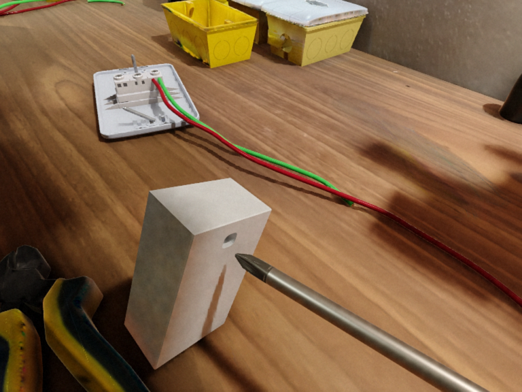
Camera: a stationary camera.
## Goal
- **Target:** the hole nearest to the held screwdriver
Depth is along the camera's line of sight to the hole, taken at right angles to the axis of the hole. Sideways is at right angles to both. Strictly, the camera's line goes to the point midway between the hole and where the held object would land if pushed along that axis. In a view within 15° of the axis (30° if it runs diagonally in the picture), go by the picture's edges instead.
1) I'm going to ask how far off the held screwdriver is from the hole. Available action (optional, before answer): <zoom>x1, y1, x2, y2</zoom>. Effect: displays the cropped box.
<zoom>190, 190, 310, 310</zoom>
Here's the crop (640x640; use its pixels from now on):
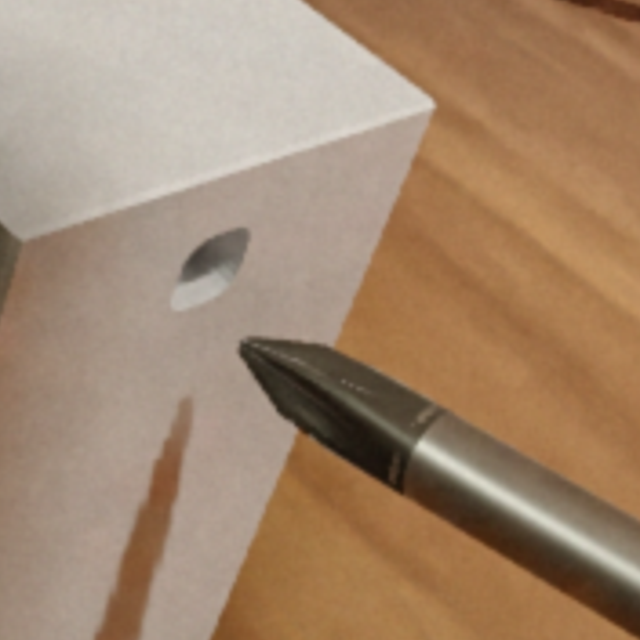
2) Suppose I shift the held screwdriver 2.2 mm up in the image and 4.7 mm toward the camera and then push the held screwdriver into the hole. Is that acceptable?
No. Tilt the held screwdriver's back end 11 deg down in the image, pivoting on its leading end. Then make that move, and guide it straight in.
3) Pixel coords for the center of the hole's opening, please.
(211, 269)
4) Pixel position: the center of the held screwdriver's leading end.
(242, 344)
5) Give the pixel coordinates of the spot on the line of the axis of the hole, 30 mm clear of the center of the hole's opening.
(564, 589)
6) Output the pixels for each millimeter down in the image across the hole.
15.6
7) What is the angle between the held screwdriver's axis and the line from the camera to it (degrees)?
64 deg
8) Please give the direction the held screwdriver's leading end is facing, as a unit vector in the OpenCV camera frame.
[-0.81, -0.37, 0.46]
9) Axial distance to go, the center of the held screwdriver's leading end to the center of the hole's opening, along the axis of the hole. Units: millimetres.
3.1 mm
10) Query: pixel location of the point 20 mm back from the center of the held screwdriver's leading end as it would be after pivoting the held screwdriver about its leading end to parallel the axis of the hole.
(463, 549)
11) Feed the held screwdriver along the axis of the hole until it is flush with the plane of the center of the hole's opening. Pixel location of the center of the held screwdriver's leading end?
(212, 316)
